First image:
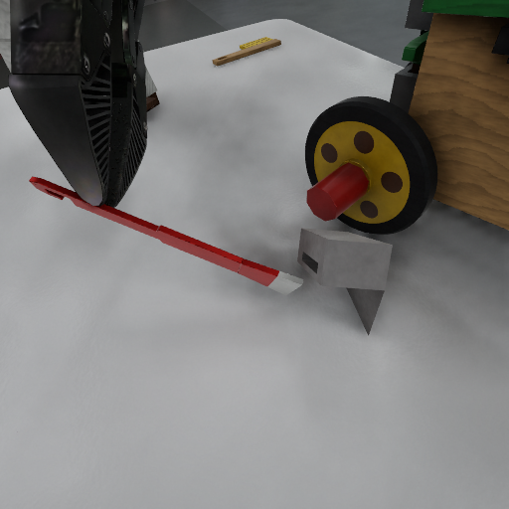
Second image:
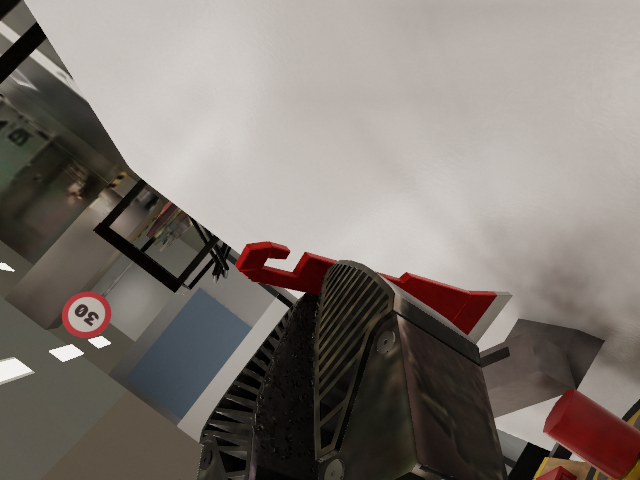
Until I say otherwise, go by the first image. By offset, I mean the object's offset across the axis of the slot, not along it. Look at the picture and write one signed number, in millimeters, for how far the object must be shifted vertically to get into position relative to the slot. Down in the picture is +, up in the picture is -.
-13.5 mm
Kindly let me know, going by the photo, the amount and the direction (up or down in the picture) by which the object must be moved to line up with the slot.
Up, 13.5 mm
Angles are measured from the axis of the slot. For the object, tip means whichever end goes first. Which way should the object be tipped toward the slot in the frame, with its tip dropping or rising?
rising
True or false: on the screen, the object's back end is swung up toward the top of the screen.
True
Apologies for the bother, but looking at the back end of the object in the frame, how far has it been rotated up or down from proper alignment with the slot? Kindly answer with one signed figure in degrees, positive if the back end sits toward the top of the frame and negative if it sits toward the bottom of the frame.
+18°
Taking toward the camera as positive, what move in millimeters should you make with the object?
15.1 mm
